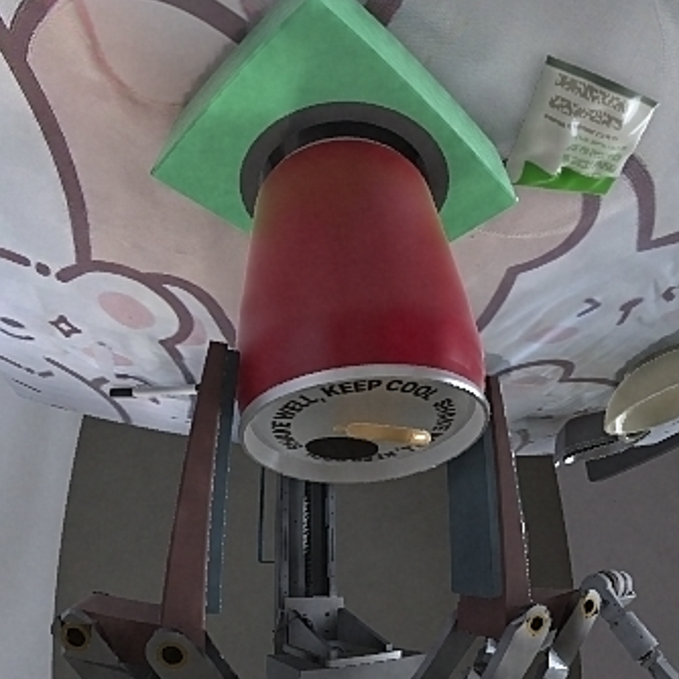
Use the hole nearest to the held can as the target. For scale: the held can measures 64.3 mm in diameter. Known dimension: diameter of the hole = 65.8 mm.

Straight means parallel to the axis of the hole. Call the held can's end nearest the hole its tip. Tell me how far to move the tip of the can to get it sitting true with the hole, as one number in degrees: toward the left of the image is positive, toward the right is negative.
-3°

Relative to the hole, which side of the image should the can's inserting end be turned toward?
Right

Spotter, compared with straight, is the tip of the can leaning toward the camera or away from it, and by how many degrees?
Away from the camera, 8°

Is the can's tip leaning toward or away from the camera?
It's leaning away from the camera.
